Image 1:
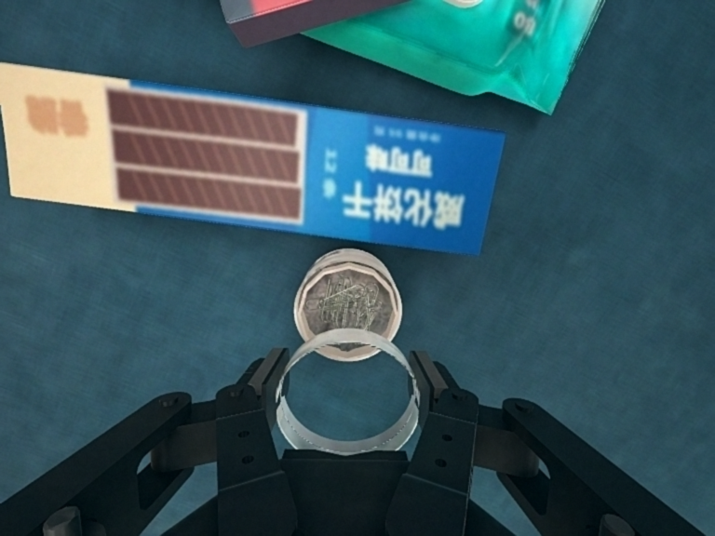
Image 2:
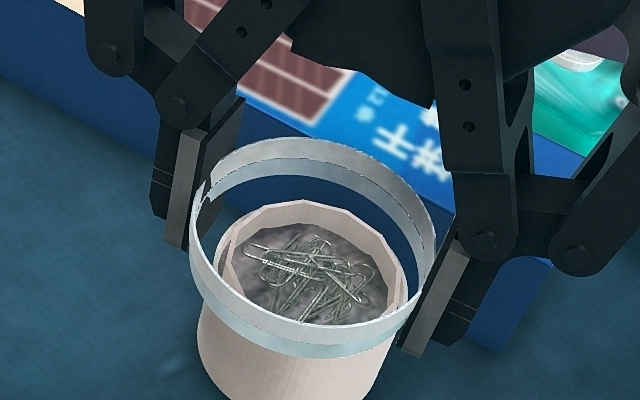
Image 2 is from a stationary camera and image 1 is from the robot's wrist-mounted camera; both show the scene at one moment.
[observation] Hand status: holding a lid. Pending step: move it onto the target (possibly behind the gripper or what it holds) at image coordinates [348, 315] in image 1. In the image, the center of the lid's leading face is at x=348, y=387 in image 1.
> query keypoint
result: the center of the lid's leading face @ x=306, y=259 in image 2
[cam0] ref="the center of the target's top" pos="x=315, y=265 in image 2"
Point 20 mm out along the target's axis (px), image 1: x=348, y=331
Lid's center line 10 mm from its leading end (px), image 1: x=348, y=402
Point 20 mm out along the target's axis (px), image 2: x=332, y=217
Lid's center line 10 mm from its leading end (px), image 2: x=313, y=233
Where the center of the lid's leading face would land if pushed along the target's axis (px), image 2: x=284, y=324
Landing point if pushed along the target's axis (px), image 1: x=348, y=357

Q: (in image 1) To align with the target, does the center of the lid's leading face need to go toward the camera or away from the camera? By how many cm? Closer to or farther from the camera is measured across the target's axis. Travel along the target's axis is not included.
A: Toward, 2.4 cm

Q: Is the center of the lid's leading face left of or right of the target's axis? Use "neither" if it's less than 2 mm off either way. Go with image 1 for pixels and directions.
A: neither

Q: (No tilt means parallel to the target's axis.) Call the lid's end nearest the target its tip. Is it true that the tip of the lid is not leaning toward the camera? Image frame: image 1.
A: No

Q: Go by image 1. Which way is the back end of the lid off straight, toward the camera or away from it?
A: Away from the camera, by 2°.

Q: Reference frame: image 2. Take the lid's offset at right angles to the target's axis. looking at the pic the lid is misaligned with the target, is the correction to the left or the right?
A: to the right

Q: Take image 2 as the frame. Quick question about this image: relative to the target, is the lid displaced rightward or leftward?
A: It's displaced leftward.
